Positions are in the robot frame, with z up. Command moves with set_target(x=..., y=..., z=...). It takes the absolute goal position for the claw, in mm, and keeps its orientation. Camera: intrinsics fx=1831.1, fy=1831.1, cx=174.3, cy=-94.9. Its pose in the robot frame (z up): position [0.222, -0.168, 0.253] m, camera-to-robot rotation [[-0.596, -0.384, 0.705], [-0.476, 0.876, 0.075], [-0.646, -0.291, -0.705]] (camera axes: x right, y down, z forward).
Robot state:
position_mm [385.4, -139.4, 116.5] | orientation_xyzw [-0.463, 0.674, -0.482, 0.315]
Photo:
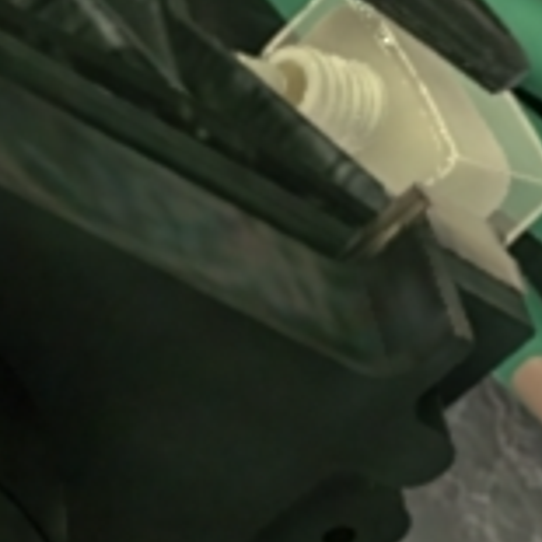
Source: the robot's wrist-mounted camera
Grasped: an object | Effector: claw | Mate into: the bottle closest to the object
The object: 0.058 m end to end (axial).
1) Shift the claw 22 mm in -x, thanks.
set_target(x=363.4, y=-139.4, z=116.5)
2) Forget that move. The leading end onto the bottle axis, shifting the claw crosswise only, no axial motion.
set_target(x=385.7, y=-139.5, z=116.5)
